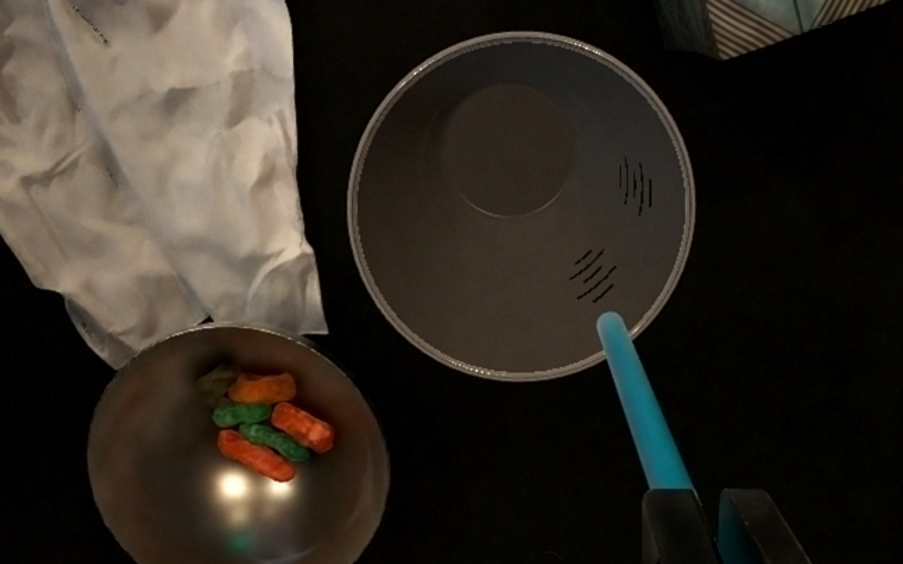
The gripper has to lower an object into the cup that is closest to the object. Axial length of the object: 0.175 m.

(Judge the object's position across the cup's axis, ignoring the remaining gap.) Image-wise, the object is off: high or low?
Low
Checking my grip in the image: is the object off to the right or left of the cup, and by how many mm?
Right, 22.2 mm
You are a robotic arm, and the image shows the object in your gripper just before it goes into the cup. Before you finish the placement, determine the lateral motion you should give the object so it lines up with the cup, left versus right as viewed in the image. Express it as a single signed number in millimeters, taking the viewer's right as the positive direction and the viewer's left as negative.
-22.2 mm
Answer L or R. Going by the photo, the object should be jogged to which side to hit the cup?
L
